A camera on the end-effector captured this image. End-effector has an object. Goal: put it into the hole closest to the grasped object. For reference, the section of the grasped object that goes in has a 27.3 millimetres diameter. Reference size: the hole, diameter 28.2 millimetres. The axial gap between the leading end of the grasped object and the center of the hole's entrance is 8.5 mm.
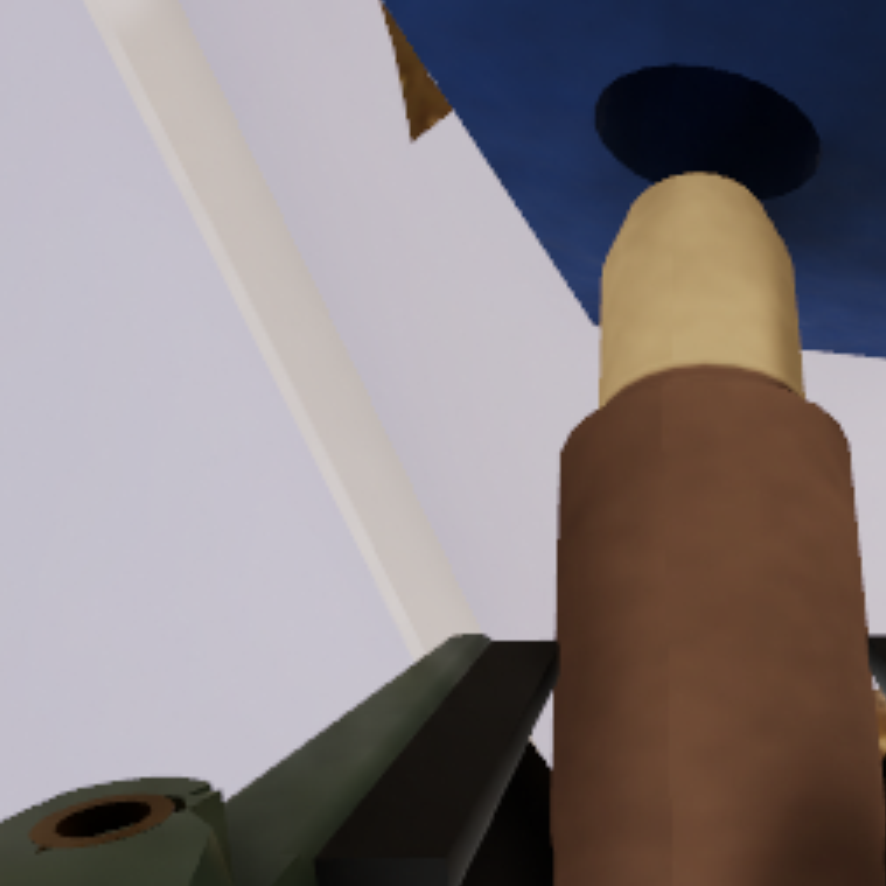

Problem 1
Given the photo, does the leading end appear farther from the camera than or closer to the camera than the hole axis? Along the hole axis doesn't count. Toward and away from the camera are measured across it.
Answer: farther

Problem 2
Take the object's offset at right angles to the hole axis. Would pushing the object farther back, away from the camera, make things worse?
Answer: Yes

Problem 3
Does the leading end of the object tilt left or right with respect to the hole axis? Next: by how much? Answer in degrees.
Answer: 9.5 deg left

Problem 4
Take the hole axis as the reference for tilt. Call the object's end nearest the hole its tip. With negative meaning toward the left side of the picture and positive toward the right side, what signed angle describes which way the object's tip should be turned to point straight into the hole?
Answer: +9.5°

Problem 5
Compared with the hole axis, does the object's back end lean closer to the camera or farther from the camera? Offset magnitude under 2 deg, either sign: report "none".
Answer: closer

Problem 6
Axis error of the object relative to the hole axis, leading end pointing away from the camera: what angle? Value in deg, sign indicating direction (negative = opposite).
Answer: 19.6

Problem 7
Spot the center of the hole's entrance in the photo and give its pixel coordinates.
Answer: x=707, y=141

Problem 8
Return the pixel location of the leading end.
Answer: x=694, y=225

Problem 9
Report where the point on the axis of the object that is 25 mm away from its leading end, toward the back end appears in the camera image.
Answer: x=701, y=395

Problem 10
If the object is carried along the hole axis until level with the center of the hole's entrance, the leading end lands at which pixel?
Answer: x=706, y=157

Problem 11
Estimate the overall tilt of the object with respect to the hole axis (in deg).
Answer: 21.7
